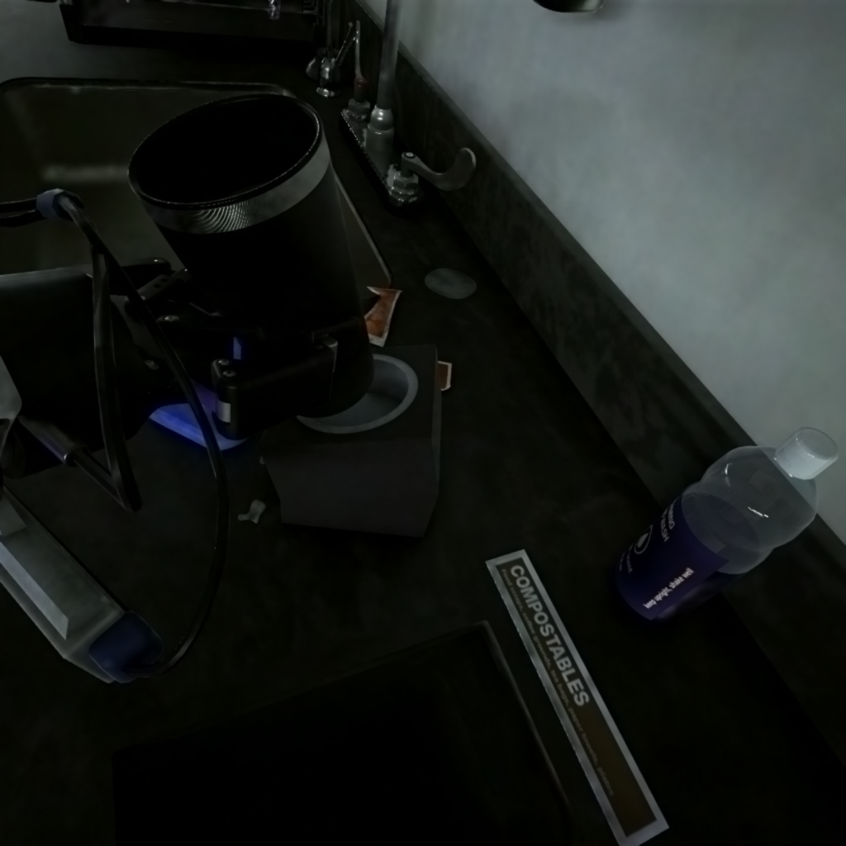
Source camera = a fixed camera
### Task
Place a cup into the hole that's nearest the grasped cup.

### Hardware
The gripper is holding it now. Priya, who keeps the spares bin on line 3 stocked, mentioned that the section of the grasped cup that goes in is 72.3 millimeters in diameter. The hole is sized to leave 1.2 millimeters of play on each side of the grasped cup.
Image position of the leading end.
(325, 377)

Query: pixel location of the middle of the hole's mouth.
(354, 390)

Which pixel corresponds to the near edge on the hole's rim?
(364, 423)

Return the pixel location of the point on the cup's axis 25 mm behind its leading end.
(315, 353)

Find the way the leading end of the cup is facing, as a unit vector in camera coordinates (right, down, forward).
[0.12, 0.55, 0.82]

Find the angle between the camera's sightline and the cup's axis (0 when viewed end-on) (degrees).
41.9

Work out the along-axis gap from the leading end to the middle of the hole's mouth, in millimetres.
12

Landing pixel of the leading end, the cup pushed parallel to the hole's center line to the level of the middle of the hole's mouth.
(329, 391)

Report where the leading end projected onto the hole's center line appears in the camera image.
(351, 376)

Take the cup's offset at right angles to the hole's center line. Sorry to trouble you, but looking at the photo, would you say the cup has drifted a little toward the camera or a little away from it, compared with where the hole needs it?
away

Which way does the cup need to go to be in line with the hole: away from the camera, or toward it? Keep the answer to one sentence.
It needs to go toward the camera.

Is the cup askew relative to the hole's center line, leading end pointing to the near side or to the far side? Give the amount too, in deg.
14.0 deg to the far side

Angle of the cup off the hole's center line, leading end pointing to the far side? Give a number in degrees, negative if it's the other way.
14.0

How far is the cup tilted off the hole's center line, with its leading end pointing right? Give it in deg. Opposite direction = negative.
4.9
